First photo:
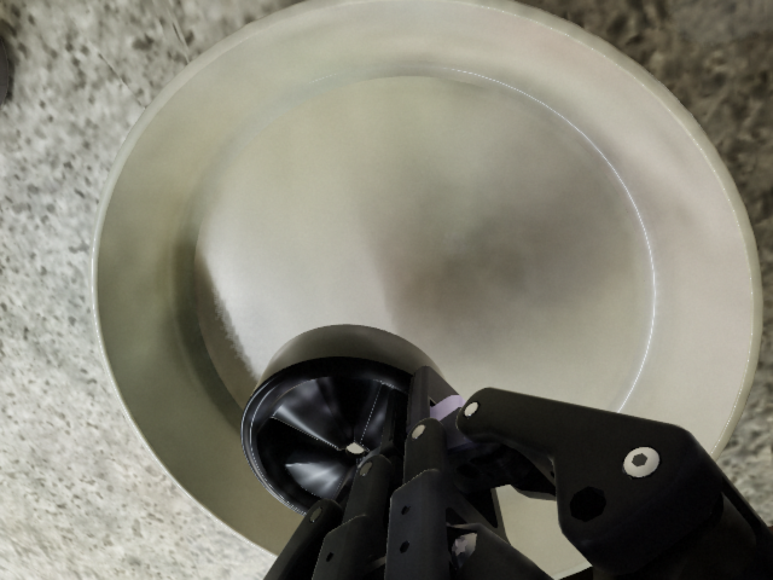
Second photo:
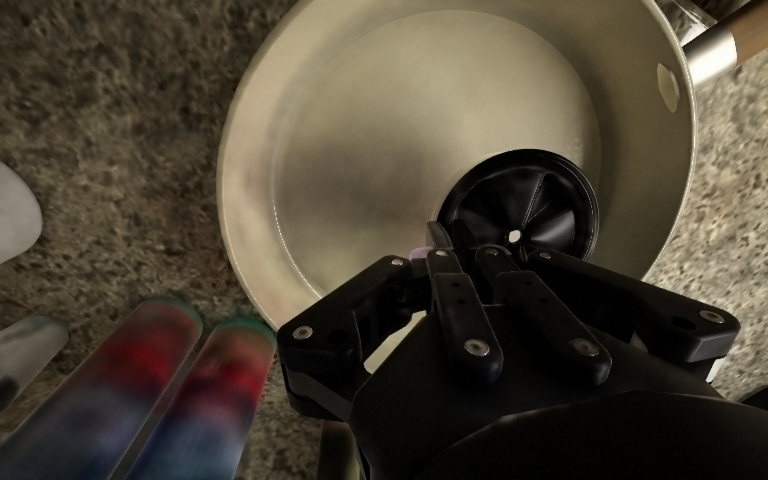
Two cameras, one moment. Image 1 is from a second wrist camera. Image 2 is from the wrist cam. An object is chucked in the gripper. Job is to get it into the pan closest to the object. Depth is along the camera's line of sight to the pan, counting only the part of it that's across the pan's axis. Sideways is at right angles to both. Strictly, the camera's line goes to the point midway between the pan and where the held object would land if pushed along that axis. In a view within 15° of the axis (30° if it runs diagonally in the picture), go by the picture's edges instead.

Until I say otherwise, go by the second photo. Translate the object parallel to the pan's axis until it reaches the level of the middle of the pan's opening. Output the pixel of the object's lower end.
(497, 223)

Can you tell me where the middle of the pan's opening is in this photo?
(459, 229)

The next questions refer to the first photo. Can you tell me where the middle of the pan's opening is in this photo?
(391, 370)

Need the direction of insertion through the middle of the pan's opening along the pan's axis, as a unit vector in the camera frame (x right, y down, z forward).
[0.14, -0.35, 0.93]

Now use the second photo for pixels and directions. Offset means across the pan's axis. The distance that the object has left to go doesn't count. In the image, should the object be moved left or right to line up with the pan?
Left

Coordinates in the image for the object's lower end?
(499, 225)

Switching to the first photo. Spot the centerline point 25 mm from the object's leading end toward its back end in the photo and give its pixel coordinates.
(348, 446)

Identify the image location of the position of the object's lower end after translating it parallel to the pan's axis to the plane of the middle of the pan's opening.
(358, 402)

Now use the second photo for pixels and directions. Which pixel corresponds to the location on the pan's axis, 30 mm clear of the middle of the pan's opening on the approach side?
(474, 252)

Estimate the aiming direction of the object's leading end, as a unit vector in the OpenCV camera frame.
[-0.03, -0.36, 0.93]

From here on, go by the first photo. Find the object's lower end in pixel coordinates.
(356, 407)

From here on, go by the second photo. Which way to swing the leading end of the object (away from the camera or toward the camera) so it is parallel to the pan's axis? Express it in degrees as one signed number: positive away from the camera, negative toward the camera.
-4
